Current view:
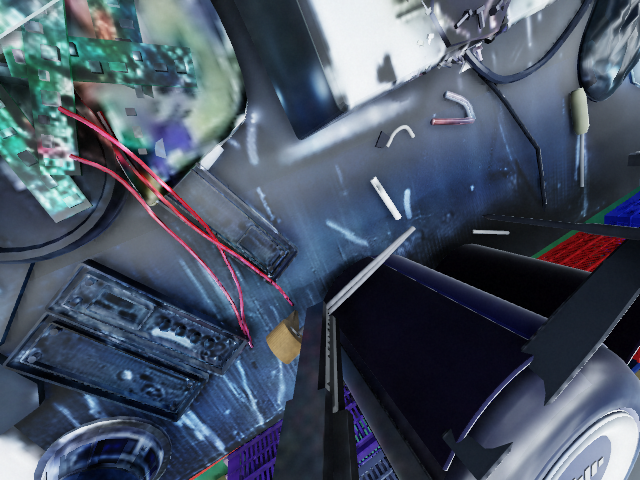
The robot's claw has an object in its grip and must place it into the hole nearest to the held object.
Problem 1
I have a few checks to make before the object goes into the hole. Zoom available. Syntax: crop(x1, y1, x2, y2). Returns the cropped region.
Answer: crop(250, 280, 350, 380)
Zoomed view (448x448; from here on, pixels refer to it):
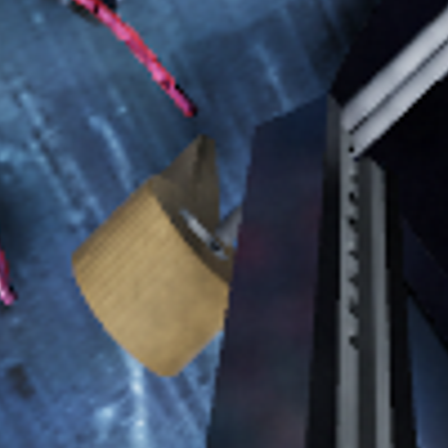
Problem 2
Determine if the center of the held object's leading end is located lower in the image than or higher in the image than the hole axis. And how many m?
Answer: 0.0035 m lower
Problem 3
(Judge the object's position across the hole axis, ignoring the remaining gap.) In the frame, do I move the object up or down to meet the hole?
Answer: up
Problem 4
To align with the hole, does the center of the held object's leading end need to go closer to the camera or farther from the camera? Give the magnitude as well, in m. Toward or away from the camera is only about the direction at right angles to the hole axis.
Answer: Unclear from this view: somewhere between 0.0050 m closer and 0.0070 m farther. I'd look again from closer, or from another side.
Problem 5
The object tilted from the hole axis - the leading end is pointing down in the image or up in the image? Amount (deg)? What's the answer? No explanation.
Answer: 1° up
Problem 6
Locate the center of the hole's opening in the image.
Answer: (203, 234)
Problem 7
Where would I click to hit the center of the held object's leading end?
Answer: (229, 244)
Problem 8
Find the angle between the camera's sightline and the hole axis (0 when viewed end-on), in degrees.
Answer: 77
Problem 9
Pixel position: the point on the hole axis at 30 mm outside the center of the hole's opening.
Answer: (357, 82)
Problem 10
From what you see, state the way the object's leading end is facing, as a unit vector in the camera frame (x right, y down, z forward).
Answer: [-0.73, 0.69, -0.02]
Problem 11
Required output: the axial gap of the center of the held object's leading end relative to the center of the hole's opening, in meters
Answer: 0.0014
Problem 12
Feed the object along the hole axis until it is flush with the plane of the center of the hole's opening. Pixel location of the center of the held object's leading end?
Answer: (222, 251)
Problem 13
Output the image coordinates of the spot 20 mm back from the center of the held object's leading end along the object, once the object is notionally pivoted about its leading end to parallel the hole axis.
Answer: (331, 143)
